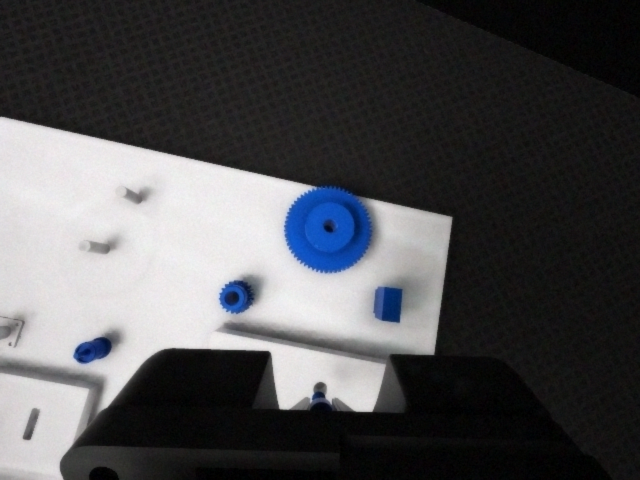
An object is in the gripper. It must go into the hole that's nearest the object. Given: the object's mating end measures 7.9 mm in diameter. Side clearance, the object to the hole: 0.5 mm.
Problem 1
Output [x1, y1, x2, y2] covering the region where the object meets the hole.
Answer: [260, 330, 360, 430]
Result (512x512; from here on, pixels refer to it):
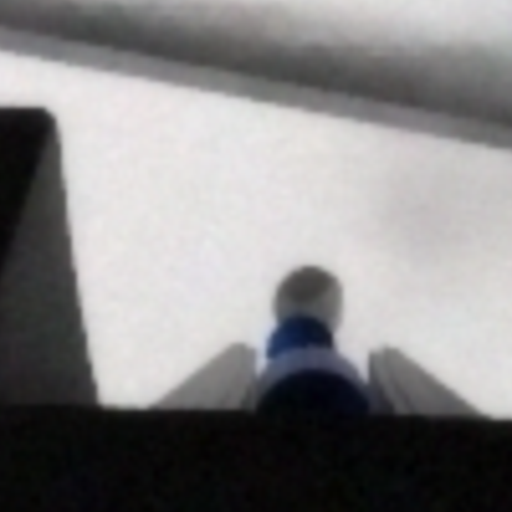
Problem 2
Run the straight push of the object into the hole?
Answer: No. Tilt the object's back end 6° away from the camera, pivoting on its leading end. Move the object 2.1 mm right and 2.2 mm away from the camera. Then slide it straight in.
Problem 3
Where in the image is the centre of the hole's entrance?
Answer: (310, 305)
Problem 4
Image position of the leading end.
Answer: (300, 352)
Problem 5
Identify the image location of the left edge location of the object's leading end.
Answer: (266, 361)
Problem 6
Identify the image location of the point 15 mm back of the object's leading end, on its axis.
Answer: (307, 396)
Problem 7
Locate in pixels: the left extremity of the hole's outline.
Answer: (274, 314)
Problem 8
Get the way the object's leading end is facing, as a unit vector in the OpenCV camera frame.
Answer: [-0.05, 0.24, 0.97]
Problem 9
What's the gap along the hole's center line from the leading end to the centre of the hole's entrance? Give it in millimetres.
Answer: 18.6 mm
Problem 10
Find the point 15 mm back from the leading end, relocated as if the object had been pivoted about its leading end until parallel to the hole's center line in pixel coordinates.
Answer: (311, 412)
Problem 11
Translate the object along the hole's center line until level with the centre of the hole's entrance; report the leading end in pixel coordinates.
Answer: (290, 291)
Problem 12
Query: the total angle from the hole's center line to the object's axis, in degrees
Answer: 6°
